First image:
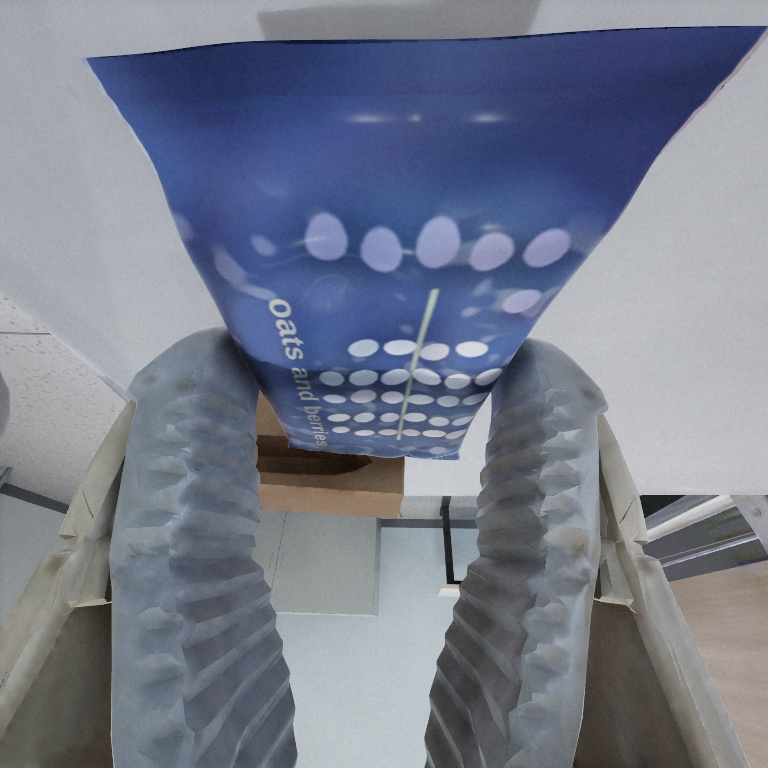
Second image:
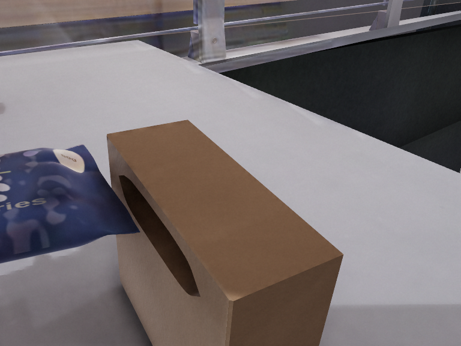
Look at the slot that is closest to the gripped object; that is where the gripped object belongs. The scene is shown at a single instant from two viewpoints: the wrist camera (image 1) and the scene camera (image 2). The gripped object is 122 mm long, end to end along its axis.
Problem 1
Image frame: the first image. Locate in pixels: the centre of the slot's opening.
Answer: (287, 454)
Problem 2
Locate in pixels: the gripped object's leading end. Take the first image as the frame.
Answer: (373, 454)
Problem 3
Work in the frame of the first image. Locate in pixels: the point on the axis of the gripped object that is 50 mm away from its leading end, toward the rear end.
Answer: (377, 392)
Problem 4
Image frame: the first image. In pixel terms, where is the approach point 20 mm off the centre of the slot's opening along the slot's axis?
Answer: (277, 431)
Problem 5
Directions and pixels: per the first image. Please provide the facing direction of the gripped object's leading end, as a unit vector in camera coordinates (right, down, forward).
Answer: [-0.04, 0.51, 0.86]
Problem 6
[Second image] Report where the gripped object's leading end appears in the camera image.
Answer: (109, 181)
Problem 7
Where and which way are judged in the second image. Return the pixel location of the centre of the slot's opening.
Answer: (152, 227)
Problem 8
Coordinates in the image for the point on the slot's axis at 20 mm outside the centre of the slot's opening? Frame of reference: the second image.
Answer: (91, 245)
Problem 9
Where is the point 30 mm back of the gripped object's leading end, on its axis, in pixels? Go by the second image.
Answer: (23, 195)
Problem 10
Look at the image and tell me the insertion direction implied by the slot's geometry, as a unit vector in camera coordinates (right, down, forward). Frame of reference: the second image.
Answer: [0.85, -0.22, 0.47]
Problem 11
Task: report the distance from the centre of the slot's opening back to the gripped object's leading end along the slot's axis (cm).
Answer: 0.37 cm
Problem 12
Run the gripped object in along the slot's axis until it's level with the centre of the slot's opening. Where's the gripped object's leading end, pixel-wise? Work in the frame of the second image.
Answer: (118, 179)
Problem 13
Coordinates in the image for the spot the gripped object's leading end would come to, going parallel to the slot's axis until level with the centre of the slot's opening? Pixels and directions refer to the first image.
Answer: (373, 458)
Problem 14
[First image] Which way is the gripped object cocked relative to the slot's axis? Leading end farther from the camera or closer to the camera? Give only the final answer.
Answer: Farther
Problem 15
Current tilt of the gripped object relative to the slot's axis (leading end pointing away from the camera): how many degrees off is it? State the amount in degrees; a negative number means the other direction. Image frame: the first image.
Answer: +5
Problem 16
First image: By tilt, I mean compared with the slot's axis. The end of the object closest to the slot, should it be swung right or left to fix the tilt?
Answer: It should be swung left.
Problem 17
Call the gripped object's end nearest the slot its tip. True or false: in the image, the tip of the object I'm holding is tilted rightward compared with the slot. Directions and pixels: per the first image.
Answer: True
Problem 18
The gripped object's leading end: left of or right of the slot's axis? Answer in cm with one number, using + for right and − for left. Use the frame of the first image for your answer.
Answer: +3.30
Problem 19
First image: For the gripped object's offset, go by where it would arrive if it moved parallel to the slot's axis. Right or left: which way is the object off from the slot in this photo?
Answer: It's off to the right.
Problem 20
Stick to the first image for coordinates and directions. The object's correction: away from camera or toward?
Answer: Away from the camera.
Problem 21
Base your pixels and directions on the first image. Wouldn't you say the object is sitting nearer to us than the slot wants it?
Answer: Yes
